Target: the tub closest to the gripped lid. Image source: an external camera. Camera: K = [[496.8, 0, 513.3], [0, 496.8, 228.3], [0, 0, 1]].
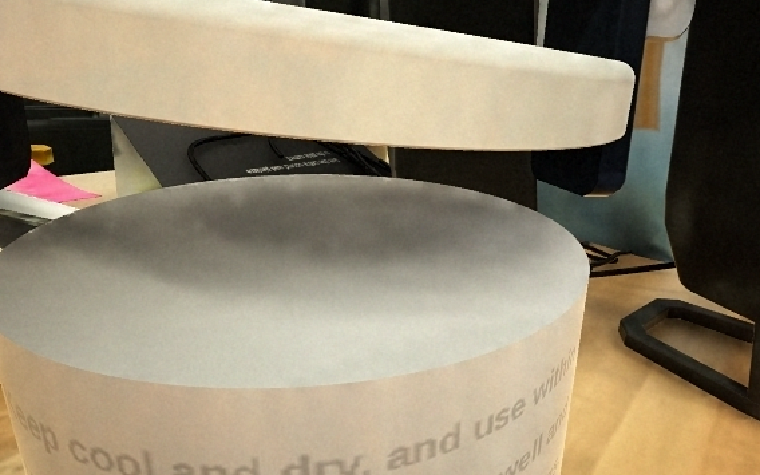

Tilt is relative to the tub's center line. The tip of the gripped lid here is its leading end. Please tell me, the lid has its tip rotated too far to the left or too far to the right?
Too far to the left.
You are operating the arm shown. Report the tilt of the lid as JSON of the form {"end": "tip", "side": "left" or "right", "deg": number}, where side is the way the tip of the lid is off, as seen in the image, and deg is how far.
{"end": "tip", "side": "left", "deg": 2}
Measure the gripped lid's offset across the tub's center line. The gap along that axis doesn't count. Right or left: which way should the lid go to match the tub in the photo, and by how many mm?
Left, 1.4 mm
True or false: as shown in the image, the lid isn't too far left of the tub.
True
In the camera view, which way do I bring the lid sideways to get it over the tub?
To the left
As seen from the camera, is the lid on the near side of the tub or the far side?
far
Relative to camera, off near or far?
Far
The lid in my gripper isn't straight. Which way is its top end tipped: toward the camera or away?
Toward the camera.
